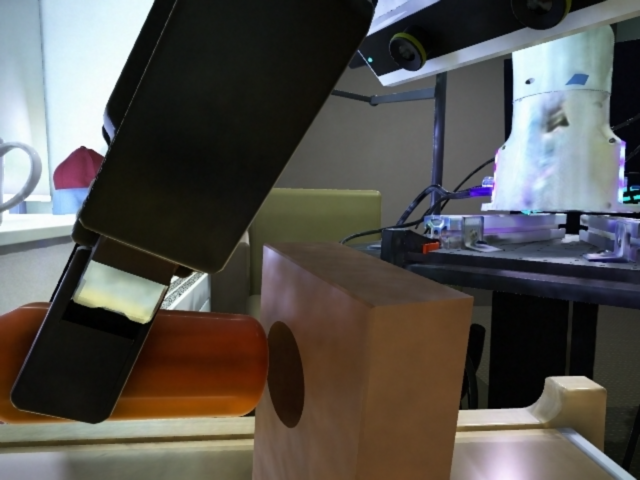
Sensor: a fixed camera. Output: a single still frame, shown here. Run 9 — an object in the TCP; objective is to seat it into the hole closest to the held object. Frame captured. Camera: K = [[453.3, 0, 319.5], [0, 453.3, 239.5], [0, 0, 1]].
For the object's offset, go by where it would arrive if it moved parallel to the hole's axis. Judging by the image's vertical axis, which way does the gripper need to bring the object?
Down
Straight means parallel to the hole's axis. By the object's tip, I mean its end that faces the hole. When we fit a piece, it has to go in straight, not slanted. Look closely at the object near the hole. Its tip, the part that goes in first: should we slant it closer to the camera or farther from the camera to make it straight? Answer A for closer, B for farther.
A
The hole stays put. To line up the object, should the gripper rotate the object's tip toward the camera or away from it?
Rotate the tip 3° toward the camera.
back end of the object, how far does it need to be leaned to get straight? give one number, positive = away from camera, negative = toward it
+3°
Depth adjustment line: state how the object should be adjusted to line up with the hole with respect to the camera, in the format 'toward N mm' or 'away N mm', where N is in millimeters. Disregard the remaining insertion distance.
toward 4.0 mm
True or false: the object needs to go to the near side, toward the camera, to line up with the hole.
True
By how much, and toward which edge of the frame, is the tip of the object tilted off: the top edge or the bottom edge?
9° toward the bottom edge
